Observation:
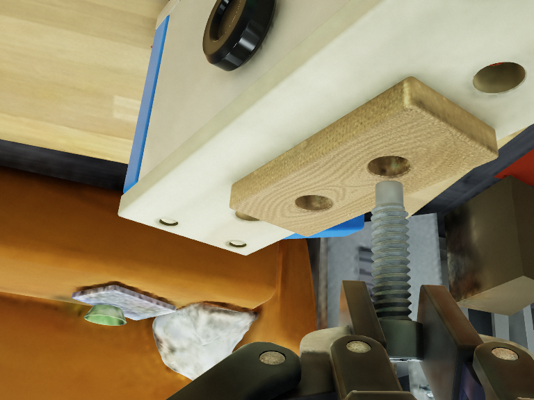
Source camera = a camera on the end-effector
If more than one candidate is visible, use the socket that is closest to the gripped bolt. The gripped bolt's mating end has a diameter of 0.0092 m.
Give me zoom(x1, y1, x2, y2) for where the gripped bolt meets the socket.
zoom(300, 90, 500, 290)
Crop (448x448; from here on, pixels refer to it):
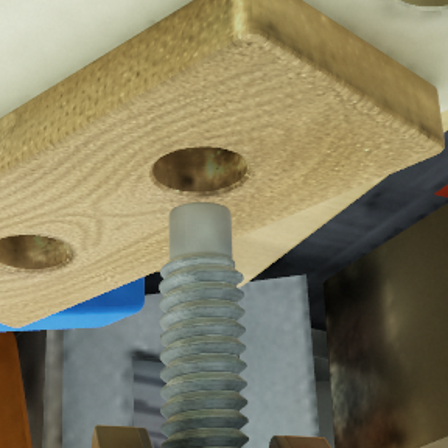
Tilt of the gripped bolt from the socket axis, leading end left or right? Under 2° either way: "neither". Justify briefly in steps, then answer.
Leading end at [199, 210]
30 mm back along its center line: [204, 427]
If it were straight, that would be at [207, 418]
The difference has a component of 3.1 px left
At about 7.95 px/mm, that's 3.1 / 7.95 = 0.4 mm
Its rear end leans asin(0.4 / 30) = 1° that way, so its leading end points right
Answer: neither
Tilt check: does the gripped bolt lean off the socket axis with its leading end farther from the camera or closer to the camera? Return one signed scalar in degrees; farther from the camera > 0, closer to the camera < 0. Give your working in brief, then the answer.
If it were straight, the gripped bolt would be seen about 62° from end-on
It's seen about 70° from end-on
Its rear end leans 70 - 62 = 8° farther from the camera, so its leading end points closer to the camera
Answer: -8
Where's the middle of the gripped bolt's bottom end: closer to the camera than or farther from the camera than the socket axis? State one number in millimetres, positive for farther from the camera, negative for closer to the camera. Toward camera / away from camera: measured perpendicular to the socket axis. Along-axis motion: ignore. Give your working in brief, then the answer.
Leading end at [199, 210], socket at [200, 172]
Gap along the axis ≈ 7.1 mm
Pushed straight in, it lands at [198, 166]
Its miss has a component of 6.5 px closer to the camera
Scale that way ≈ 3.56 px/mm
Offset = 6.5 / 3.56 = 1.8 mm
Answer: -1.8
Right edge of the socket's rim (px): [248, 170]
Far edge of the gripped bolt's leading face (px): [200, 220]
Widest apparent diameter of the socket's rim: 95 px
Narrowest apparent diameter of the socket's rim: 46 px
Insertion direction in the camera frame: [0.07, -0.89, 0.45]
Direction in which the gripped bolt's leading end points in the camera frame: [0.05, -0.95, 0.31]
